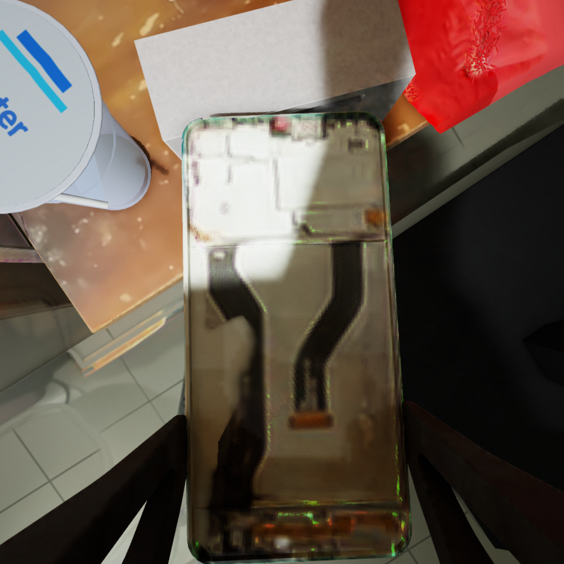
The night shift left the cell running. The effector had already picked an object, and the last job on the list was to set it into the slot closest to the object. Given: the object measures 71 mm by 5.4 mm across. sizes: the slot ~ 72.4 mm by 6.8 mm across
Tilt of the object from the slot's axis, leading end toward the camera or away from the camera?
away

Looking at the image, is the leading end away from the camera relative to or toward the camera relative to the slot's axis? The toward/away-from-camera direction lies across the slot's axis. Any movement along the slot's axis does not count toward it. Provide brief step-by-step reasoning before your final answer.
Leading end at (282, 117), slot at (281, 119)
Gap along the axis ≈ 9.0 mm
Pushed straight in, it lands at (275, 92)
Its miss has a component of 27.4 px toward the camera
Scale that way ≈ 1.24 px/mm
Offset = 27.4 / 1.24 = 22.1 mm
Answer: toward

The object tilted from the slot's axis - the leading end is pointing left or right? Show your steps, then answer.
Leading end at (282, 117)
50 mm back along its center line: (288, 255)
If it were straight, that would be at (318, 252)
The difference has a component of 29.2 px left
At about 2.82 px/mm, that's 29.2 / 2.82 = 10.4 mm
Its rear end leans asin(10.4 / 50) = 12° that way, so its leading end points right
Answer: right

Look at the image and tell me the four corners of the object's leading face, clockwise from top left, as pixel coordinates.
(190, 116), (373, 109), (369, 118), (195, 125)

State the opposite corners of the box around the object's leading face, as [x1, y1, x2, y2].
[190, 109, 373, 125]

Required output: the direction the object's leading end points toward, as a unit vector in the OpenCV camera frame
[-0.04, -1.00, 0.08]

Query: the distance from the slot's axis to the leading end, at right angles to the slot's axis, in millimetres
22.1 mm
